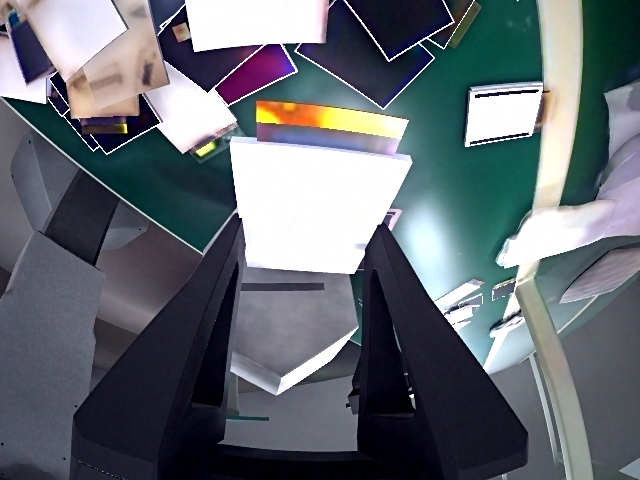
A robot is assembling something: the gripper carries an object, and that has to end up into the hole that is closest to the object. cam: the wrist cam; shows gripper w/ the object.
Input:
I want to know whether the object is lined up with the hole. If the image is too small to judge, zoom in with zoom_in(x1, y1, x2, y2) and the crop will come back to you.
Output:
zoom_in(170, 40, 470, 340)
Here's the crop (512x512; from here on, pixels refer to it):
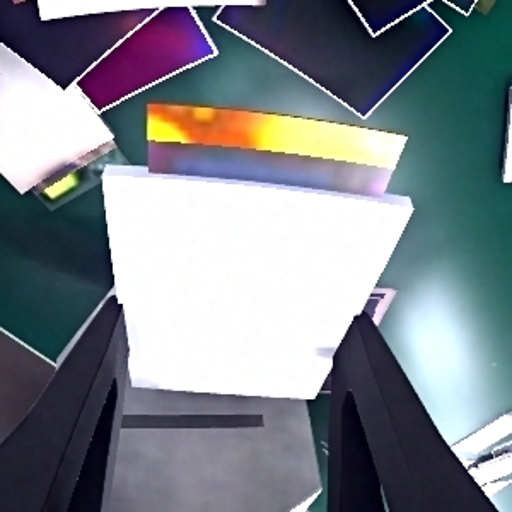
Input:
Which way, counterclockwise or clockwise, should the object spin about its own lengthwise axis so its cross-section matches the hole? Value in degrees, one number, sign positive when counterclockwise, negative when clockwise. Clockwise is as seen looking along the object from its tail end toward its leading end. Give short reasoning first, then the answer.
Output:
Across its leading end, its midline runs from [134, 382] to [311, 394]
Matched to the hole, that would run from [134, 390] to [310, 386]
So it's rolled about 6° clockwise
Answer: +6
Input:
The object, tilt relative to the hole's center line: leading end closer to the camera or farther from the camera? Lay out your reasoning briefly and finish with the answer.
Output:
If it were straight, the object would be seen about 33° from end-on
It's seen about 27° from end-on
Its tail end leans 33 - 27 = 6° closer to the camera, so its leading end points farther from the camera
Answer: farther
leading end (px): [224, 389]
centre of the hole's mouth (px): [181, 421]
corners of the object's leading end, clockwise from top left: [135, 377], [311, 390], [311, 399], [134, 387]
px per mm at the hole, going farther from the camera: 3.2
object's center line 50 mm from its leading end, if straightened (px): [260, 226]
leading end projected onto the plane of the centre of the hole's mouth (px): [215, 428]
